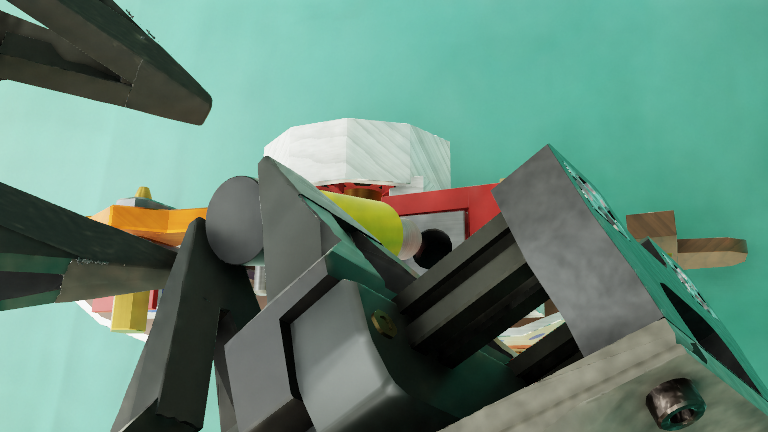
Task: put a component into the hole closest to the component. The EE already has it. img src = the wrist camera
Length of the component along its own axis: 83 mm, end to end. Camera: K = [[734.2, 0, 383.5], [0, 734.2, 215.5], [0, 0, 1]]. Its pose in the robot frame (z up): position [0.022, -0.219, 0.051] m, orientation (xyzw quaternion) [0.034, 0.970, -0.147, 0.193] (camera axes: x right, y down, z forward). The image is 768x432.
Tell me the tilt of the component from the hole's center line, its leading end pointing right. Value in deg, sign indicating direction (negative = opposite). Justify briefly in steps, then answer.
Leading end at (407, 239)
50 mm back along its center line: (318, 229)
If it were straight, that would be at (343, 195)
The difference has a component of 26.9 px left
At about 3.22 px/mm, that's 26.9 / 3.22 = 8.4 mm
Its back end leans asin(8.4 / 50) = 10° that way, so its leading end points right
Answer: +10

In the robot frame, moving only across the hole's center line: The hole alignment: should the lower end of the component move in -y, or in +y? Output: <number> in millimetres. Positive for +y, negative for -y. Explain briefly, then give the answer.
Move right ≈ 5.4 mm, along [-1.00, 0.01, 0.00]
Move down in the image ≈ 1.4 mm, along [0.01, 1.00, 0.00]
y: 5.4 × 0.01 + 1.4 × 1.0 = 1.5 mm
Answer: +1.5

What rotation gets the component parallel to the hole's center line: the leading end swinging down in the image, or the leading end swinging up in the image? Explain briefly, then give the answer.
Leading end at (407, 239)
50 mm back along its center line: (318, 229)
If it were straight, that would be at (343, 195)
The difference has a component of 28.6 px down in the image
At about 3.4 px/mm, that's 28.6 / 3.4 = 8.4 mm
Its back end leans asin(8.4 / 50) = 10° that way, so its leading end points up in the image
Answer: Down

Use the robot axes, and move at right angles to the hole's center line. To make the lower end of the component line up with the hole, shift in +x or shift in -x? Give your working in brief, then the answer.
Move right ≈ 5.4 mm, along [-1.00, 0.01, 0.00]
Move down in the image ≈ 1.4 mm, along [0.01, 1.00, 0.00]
x: 5.4 × -1.0 + 1.4 × 0.01 = -5.4 mm
Answer: -x

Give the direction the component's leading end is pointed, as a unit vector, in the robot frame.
[-0.17, -0.17, -0.97]

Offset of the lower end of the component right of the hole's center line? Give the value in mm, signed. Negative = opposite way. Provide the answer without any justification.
-5.4

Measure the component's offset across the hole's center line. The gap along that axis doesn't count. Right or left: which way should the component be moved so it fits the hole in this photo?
right

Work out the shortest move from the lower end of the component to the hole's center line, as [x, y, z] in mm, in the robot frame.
[-5.4, 1.5, 0.0]

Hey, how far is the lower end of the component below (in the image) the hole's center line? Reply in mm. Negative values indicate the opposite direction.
-1.4

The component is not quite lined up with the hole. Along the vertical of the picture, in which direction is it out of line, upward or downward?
Upward
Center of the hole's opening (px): (431, 248)
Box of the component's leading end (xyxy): [391, 220, 423, 258]
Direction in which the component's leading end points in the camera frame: [0.53, 0.08, 0.85]
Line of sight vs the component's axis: 30°
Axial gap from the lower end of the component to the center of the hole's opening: 9.7 mm
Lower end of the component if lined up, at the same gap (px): (422, 242)
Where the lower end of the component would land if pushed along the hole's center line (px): (416, 246)
